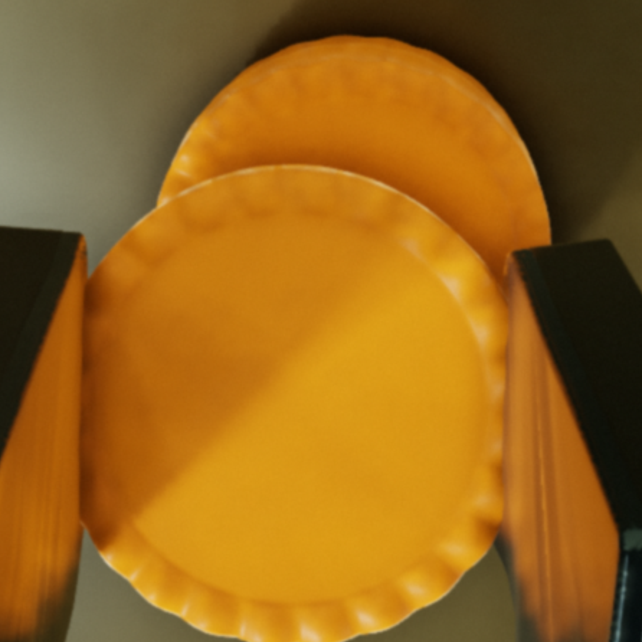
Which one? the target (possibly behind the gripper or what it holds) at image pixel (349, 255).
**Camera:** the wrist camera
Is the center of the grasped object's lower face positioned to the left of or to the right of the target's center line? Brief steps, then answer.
Leading end at x=290, y=391, target at x=349, y=255
Gap along the axis ≈ 17.5 mm
Pushed straight on, it lands at x=303, y=296
Its miss has a component of 41.4 px left
Scale that way ≈ 12.43 px/mm
Offset = 41.4 / 12.43 = 3.3 mm
So: left
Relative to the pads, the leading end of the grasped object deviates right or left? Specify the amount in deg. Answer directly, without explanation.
0°
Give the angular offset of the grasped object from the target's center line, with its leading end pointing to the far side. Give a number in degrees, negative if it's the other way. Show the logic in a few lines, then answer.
Leading end at x=290, y=391
10 mm back along its center line: x=292, y=423
If it were straight, that would be at x=281, y=460
The difference has a component of 35.3 px to the near side
At about 14.03 px/mm, that's 35.3 / 14.03 = 2.5 mm
Its back end leans asin(2.5 / 10) = 14° that way, so its leading end points to the far side
So: 14
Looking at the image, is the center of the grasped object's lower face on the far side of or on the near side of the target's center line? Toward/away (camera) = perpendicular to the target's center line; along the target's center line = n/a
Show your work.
Leading end at x=290, y=391, target at x=349, y=255
Gap along the axis ≈ 17.5 mm
Pushed straight on, it lands at x=303, y=296
Its miss has a component of 45.3 px to the far side
Scale that way ≈ 11.55 px/mm
Offset = 45.3 / 11.55 = 3.9 mm
So: far side
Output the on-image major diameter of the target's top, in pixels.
402
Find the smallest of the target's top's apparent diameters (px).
369
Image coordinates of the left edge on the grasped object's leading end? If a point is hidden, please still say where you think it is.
x=64, y=368
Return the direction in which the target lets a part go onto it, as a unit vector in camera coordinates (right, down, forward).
[0.09, -0.31, 0.95]
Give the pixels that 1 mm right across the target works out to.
12.5
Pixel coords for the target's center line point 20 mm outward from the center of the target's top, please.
x=342, y=361
